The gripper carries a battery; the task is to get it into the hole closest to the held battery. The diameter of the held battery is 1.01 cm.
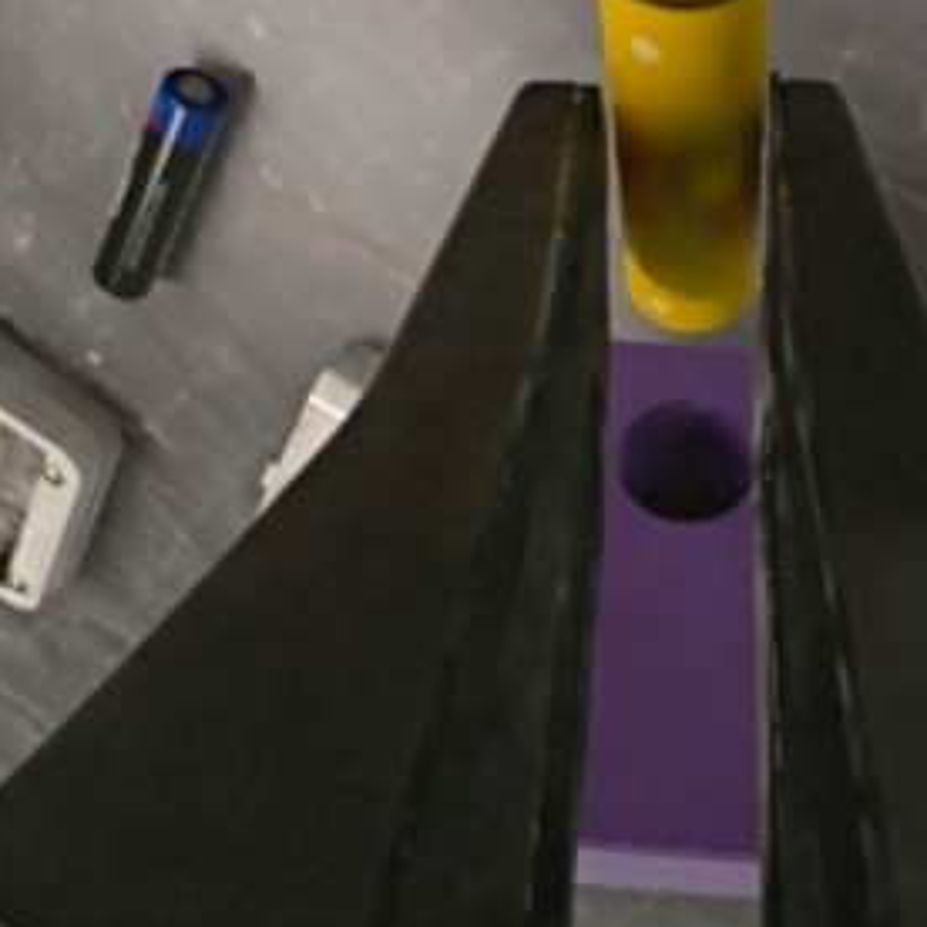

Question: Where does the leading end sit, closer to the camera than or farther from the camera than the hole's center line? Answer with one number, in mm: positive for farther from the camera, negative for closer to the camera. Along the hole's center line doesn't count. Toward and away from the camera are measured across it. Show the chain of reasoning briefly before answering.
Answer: Leading end at (692, 283), hole at (687, 459)
Gap along the axis ≈ 50.0 mm
Pushed straight in, it lands at (687, 503)
Its miss has a component of 43.4 px closer to the camera
Scale that way ≈ 8.35 px/mm
Offset = 43.4 / 8.35 = 5.2 mm
=> -5.2
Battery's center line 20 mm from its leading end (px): (689, 150)
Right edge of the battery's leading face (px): (757, 283)
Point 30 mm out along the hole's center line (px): (690, 338)
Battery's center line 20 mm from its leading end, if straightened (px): (695, 146)
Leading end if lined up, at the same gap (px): (692, 228)
